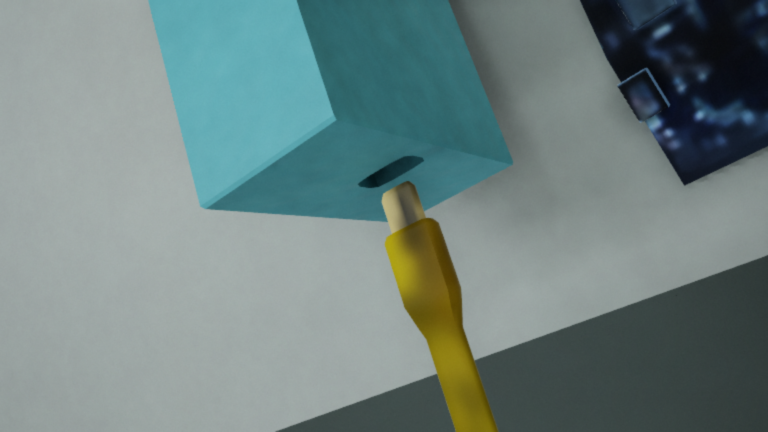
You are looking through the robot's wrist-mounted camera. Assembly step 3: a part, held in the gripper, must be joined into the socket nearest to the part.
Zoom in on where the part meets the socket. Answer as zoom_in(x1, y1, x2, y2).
zoom_in(170, 0, 550, 380)
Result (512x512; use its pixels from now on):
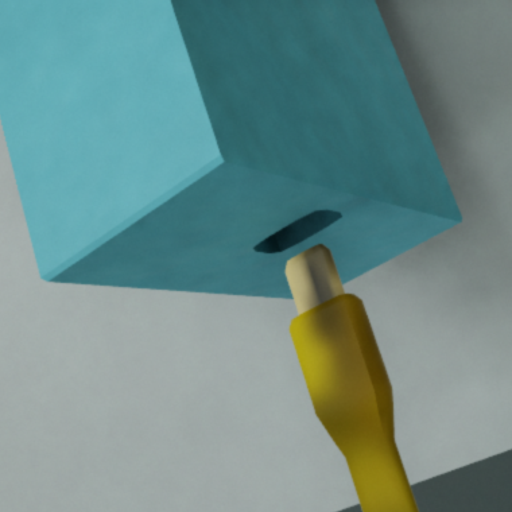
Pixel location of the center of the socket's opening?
[297, 232]
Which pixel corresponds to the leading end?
[305, 253]
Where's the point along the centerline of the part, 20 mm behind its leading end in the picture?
[358, 414]
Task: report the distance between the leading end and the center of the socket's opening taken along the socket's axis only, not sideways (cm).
0.4
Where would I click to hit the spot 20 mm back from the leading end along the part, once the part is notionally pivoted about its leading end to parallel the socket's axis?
[360, 414]
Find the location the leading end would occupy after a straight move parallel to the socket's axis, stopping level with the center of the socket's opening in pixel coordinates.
[293, 219]
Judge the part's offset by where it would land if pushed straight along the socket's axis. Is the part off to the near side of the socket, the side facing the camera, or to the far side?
near
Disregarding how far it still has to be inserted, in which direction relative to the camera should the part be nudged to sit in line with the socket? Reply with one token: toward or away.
away
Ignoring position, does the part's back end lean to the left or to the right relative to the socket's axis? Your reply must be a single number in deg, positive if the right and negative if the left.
-1
